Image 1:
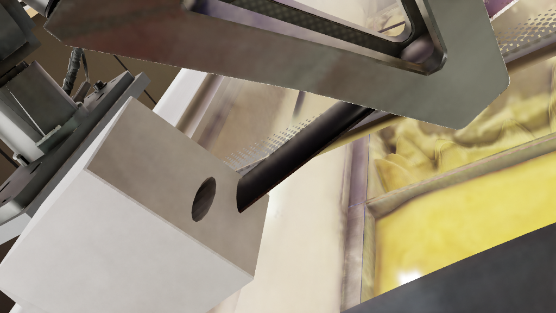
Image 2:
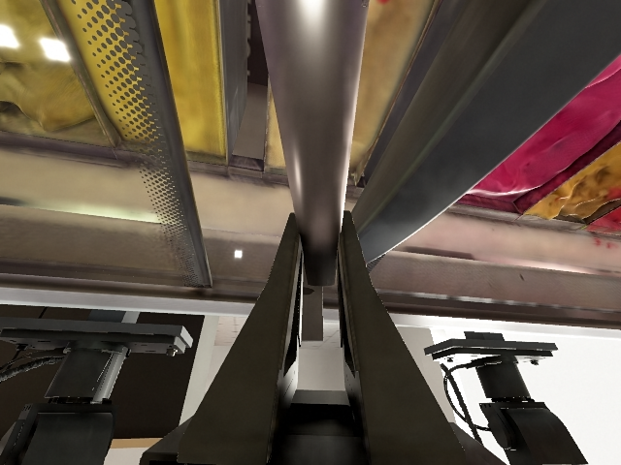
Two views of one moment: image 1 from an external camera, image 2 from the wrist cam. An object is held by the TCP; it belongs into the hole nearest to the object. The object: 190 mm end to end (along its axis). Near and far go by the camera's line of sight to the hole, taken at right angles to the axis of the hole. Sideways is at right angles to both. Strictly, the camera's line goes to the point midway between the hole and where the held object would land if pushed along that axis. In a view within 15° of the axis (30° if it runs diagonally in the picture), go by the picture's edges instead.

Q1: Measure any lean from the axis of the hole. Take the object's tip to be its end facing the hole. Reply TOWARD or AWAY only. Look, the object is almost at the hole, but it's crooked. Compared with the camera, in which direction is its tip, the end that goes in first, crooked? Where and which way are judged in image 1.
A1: TOWARD

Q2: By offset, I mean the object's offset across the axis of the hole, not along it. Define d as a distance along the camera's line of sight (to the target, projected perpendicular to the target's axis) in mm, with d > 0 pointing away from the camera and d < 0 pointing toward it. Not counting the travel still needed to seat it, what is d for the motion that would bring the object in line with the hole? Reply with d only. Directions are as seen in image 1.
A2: 8

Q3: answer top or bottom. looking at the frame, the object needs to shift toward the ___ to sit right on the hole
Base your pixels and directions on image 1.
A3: top

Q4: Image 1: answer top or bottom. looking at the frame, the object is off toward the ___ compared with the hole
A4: bottom
